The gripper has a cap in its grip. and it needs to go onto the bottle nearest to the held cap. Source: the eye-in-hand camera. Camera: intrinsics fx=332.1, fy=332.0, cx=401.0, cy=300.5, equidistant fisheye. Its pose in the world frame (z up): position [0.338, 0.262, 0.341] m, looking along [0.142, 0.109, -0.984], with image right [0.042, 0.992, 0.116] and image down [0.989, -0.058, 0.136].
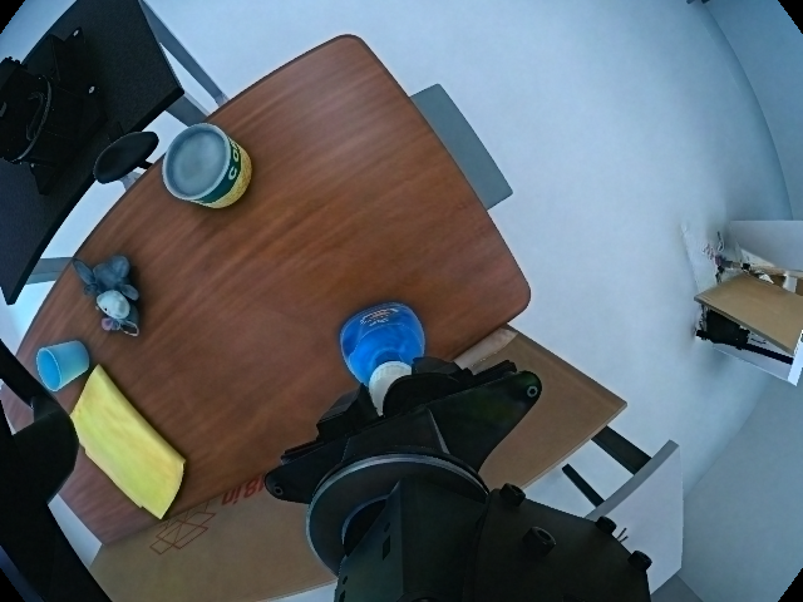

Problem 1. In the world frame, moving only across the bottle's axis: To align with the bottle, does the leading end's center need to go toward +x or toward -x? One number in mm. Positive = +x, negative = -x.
2.9
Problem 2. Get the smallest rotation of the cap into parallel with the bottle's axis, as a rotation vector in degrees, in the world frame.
[-6, 11, 0]
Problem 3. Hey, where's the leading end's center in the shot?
(394, 384)
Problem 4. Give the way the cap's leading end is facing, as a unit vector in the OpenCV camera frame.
[0.00, 0.06, 1.00]
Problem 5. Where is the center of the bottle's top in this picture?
(391, 373)
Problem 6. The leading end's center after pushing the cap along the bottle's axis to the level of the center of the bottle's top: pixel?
(390, 368)
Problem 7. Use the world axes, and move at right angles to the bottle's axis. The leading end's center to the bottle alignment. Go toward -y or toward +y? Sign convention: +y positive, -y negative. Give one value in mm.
0.5
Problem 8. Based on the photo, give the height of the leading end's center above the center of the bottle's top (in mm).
26.0
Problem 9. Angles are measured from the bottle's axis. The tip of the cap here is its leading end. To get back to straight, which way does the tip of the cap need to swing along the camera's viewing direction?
Toward the camera
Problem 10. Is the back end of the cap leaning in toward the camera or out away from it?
toward
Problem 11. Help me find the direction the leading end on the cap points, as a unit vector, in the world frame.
[0.20, 0.10, -0.98]
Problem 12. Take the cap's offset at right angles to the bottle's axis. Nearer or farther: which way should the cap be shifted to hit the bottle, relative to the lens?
Farther
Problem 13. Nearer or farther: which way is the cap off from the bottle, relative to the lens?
Nearer
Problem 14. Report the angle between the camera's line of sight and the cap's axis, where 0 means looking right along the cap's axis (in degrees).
11
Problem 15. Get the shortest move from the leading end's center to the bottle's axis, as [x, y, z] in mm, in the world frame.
[2.9, 0.5, 0.0]
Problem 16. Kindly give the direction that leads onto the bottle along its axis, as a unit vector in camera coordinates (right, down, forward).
[-0.12, -0.14, 0.98]
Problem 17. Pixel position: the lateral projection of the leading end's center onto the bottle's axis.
(395, 389)
